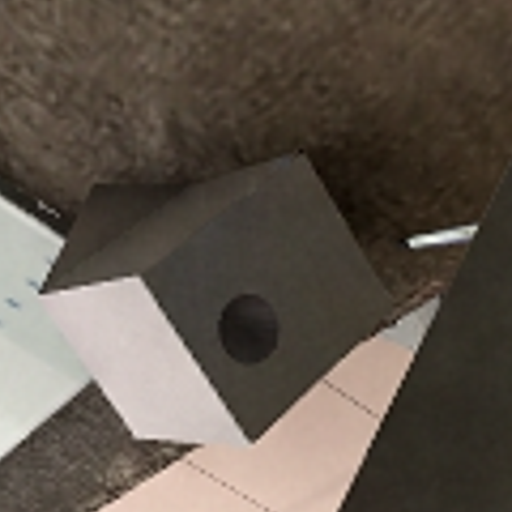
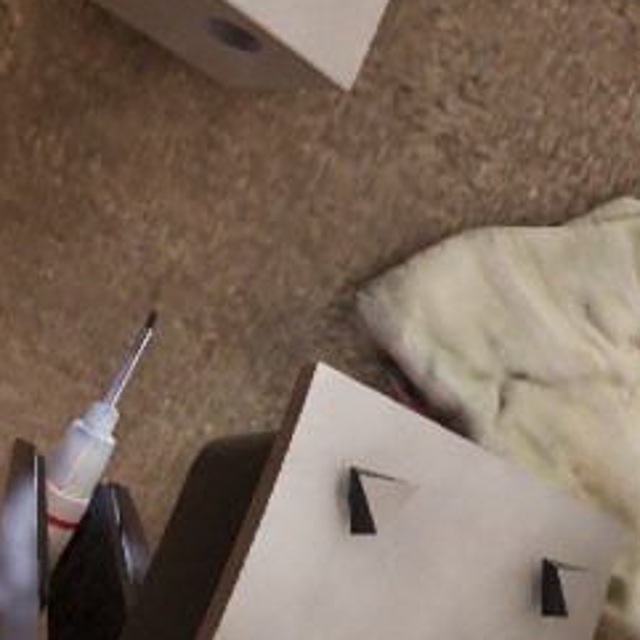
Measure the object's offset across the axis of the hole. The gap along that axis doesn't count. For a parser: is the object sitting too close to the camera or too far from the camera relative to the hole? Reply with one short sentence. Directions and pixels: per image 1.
It is too close to the camera.

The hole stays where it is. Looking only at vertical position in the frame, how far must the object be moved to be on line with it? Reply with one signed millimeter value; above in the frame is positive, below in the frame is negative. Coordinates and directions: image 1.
-10 mm

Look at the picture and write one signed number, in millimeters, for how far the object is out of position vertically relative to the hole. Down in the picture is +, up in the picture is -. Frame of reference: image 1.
-10 mm
